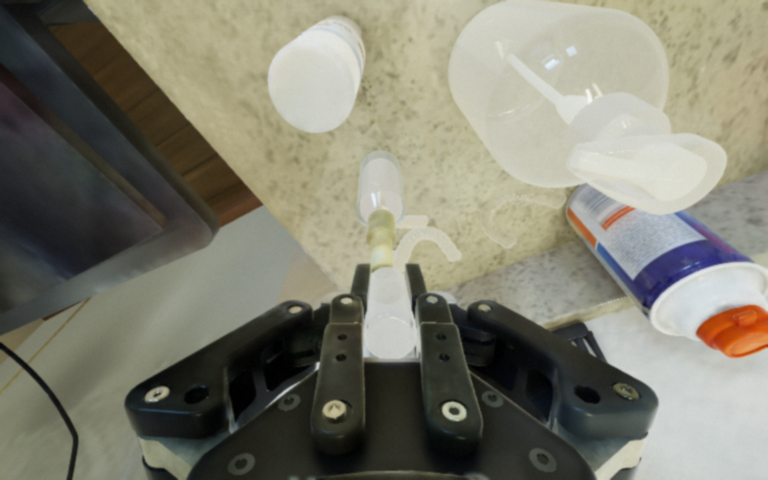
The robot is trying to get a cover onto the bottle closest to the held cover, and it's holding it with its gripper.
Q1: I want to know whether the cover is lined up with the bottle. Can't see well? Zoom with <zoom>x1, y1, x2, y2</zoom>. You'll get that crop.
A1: <zoom>300, 230, 460, 390</zoom>
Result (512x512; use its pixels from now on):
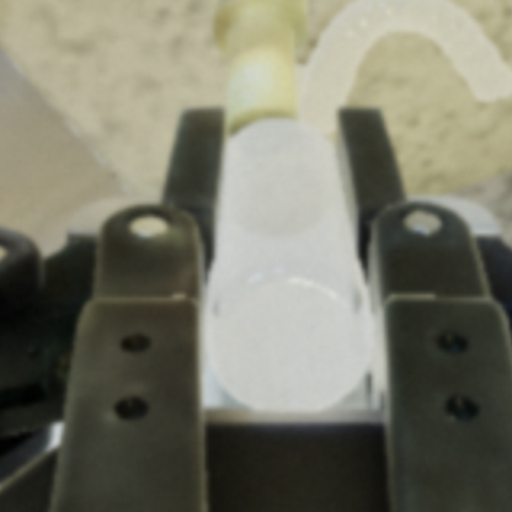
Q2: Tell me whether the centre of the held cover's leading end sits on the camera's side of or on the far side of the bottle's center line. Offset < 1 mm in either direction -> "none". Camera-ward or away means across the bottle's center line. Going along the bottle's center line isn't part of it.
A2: Far side
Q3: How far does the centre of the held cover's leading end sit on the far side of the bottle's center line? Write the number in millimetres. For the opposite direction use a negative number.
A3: 5.4
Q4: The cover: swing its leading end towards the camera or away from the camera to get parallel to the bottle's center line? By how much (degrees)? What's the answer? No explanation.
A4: Towards, 25°
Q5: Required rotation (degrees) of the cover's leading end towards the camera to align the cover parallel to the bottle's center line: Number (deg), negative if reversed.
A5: 25
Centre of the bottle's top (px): x=263, y=133
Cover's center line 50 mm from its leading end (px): x=287, y=322
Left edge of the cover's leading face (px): x=213, y=179
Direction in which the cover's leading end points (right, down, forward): [-0.01, -0.21, 0.98]
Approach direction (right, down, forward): [-0.01, -0.60, 0.80]
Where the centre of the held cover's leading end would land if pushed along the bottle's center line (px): x=277, y=157
